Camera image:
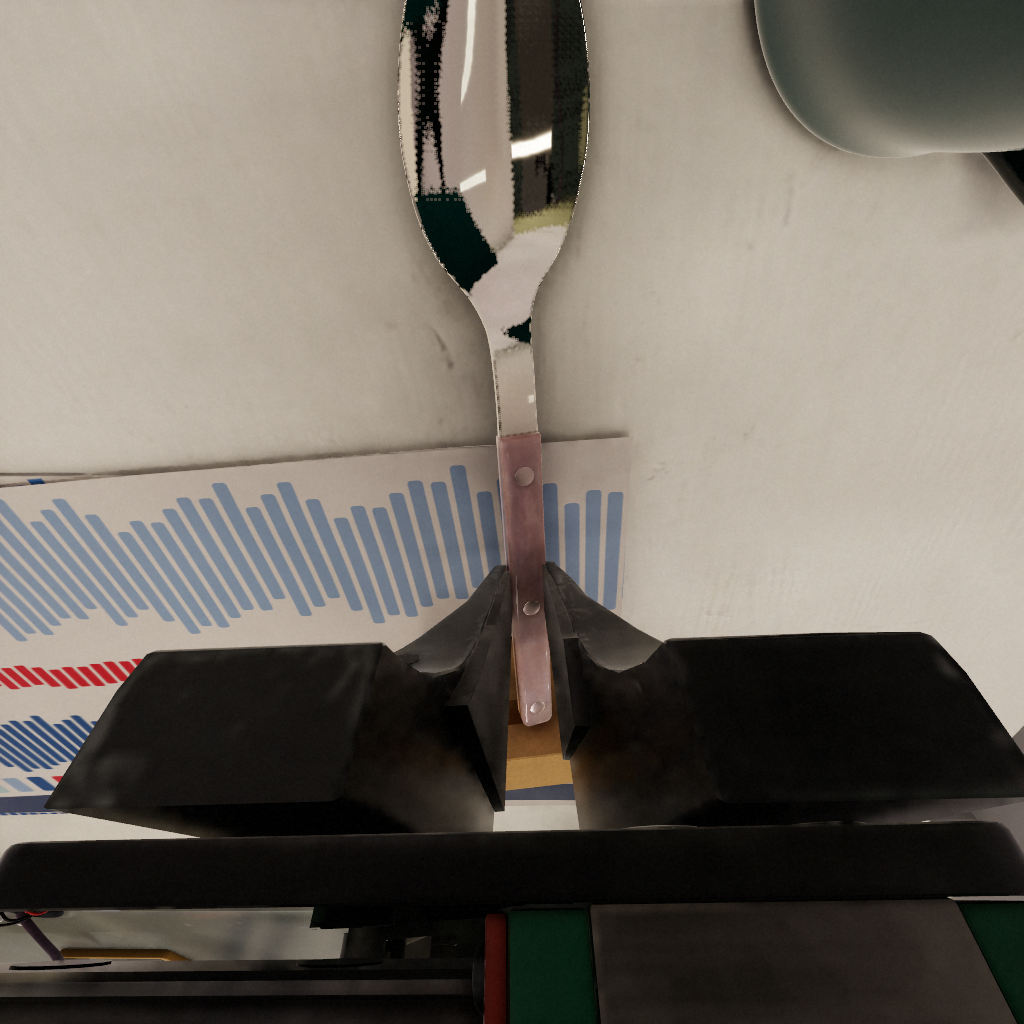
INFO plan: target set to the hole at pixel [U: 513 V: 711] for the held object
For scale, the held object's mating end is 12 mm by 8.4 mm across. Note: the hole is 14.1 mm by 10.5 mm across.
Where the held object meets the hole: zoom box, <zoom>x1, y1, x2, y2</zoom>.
<zoom>480, 630, 610, 760</zoom>
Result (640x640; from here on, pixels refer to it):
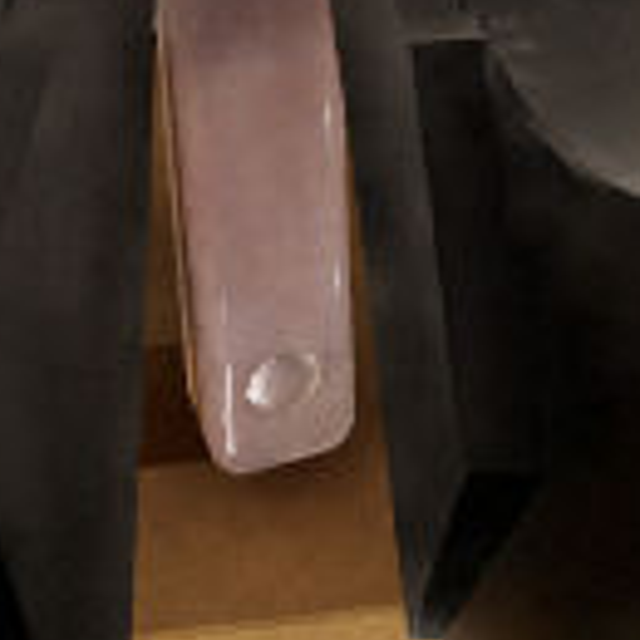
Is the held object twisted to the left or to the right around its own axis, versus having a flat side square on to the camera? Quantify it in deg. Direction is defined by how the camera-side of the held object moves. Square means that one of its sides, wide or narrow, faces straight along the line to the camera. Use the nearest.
Right, 15°
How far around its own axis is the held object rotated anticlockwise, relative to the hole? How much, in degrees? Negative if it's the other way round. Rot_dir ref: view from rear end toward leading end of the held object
13
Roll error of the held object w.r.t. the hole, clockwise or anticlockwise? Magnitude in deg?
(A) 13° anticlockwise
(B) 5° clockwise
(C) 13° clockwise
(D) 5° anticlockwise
A
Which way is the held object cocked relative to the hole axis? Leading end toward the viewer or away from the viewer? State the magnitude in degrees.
Toward, 8°
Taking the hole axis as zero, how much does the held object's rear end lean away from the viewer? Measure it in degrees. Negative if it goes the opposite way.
8
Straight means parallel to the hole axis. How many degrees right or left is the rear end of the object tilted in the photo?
2° right.
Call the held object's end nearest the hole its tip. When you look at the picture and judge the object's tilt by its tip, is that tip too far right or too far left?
The tip is too far left.
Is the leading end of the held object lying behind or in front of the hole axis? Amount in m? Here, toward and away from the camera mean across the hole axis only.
In front, 0.005 m
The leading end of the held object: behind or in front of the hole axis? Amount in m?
In front, 0.005 m
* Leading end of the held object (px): [273, 439]
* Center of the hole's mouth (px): [165, 403]
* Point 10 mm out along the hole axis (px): [154, 330]
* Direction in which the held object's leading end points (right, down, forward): [0.07, 0.90, 0.43]
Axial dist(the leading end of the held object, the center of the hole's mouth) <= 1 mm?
Yes
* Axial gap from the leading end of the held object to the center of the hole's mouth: 0.000 m
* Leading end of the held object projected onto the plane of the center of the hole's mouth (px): [273, 441]
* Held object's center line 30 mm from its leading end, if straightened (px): [246, 204]
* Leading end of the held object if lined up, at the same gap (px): [165, 401]
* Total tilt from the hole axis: 9°
